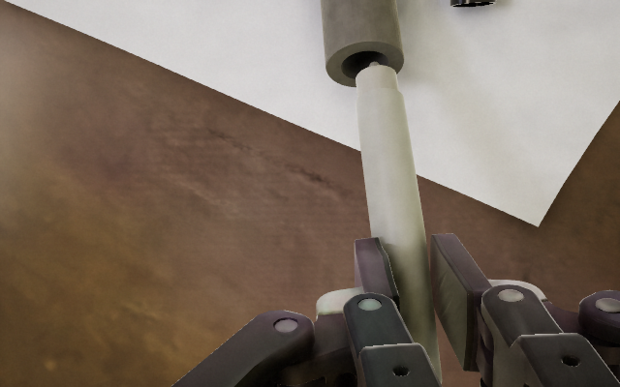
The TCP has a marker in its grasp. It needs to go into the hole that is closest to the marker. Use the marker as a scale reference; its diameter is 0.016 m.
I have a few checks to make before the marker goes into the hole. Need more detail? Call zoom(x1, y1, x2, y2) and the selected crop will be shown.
zoom(250, 20, 460, 230)
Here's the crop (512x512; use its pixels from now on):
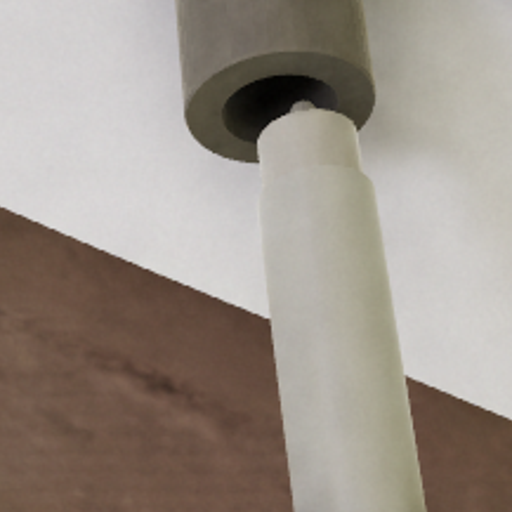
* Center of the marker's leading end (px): [302, 103]
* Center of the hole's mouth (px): [280, 110]
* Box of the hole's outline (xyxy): [221, 74, 339, 144]
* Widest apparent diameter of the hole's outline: 118 px
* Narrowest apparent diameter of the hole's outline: 69 px
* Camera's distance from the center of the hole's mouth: 20.9 cm
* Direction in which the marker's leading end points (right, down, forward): [-0.06, -0.90, 0.43]
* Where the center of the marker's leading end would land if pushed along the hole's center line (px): [300, 94]
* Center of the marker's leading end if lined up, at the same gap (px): [281, 119]

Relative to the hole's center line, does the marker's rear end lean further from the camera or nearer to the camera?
Nearer

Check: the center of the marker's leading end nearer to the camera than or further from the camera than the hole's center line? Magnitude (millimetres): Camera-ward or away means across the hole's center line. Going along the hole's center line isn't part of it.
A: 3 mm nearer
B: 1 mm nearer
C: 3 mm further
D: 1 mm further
A
